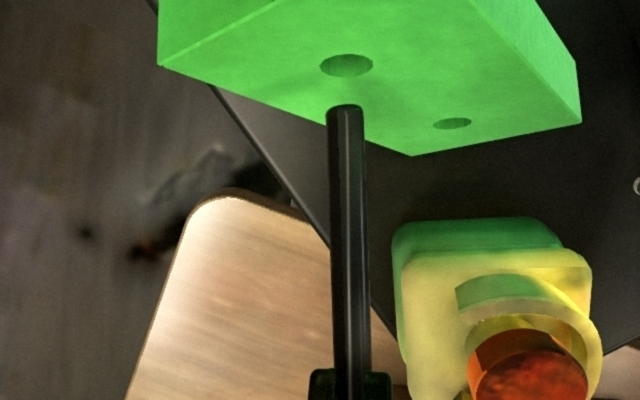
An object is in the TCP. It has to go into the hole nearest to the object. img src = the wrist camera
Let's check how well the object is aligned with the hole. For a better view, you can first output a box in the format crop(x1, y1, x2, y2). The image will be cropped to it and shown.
crop(220, 0, 490, 270)
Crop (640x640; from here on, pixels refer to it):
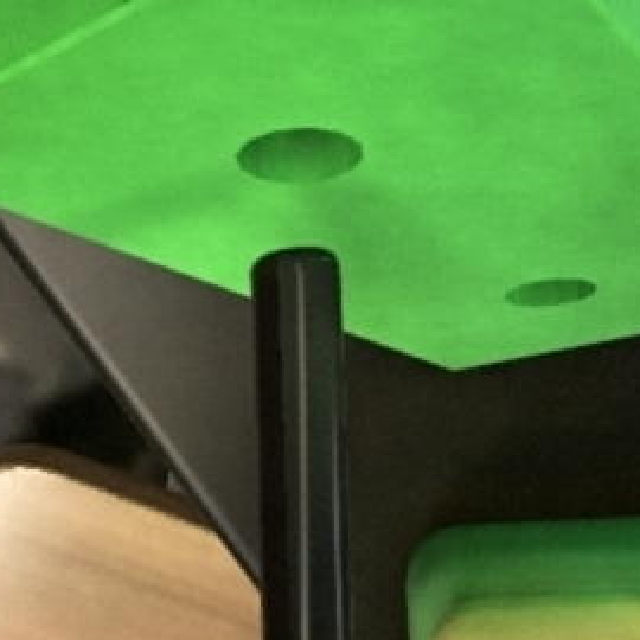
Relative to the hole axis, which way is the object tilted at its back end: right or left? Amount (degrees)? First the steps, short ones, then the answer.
Leading end at [295, 250]
30 mm back along its center line: [305, 532]
If it were straight, that would be at [305, 531]
The difference has a component of 0.4 px right
At about 9.57 px/mm, that's 0.4 / 9.57 = 0.0 mm
Its back end leans asin(0.0 / 30) = 0° that way
=> 0°
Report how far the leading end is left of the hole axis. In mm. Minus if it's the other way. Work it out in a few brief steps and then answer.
Leading end at [295, 250], hole at [299, 157]
Gap along the axis ≈ 9.2 mm
Pushed straight in, it lands at [292, 169]
Its miss has a component of 7.5 px left
Scale that way ≈ 9.41 px/mm
Offset = 7.5 / 9.41 = 0.8 mm
=> 0.8
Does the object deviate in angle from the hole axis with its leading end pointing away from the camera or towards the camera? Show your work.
If it were straight, the object would be seen about 70° from end-on
It's seen about 79° from end-on
Its back end leans 79 - 70 = 9° away from the camera, so its leading end points towards the camera
=> towards
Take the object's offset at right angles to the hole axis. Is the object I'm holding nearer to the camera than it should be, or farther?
It's farther than it should be.
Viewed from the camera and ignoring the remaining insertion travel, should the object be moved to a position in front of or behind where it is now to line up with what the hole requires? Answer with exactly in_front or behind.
in_front
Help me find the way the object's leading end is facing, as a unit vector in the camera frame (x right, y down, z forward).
[-0.04, -1.00, -0.01]
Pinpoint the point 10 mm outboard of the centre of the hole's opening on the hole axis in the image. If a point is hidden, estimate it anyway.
[303, 248]
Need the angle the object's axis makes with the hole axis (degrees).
9°
